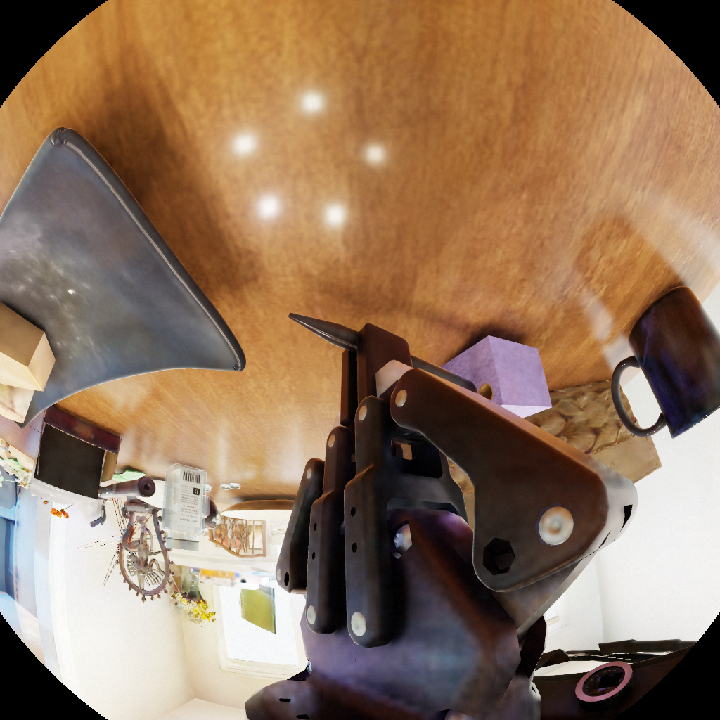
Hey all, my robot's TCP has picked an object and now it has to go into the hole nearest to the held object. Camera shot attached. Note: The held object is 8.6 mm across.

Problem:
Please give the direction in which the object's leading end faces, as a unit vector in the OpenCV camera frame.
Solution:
[0.86, 0.33, 0.40]

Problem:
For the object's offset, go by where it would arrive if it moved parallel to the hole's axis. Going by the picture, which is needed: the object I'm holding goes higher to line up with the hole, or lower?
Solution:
lower

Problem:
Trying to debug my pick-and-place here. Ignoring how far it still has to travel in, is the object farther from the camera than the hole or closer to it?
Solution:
Farther

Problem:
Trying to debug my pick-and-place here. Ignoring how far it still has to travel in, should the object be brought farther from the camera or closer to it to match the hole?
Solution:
Closer

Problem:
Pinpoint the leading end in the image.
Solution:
(473, 391)

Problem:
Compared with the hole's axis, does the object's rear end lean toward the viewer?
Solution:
Yes

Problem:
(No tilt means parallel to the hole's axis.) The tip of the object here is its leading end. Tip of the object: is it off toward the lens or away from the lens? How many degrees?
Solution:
Away from the lens, 3.3°

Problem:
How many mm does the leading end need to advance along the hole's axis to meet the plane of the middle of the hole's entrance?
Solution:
2.6 mm

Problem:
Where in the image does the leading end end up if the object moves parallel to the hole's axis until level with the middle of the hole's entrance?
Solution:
(476, 391)

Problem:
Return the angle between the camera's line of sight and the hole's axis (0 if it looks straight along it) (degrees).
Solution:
44.2

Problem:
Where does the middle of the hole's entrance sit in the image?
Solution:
(485, 394)

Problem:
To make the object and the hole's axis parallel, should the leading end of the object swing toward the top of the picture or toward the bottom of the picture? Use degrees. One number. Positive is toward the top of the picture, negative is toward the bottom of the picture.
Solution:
12.0

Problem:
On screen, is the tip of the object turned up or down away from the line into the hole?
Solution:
down
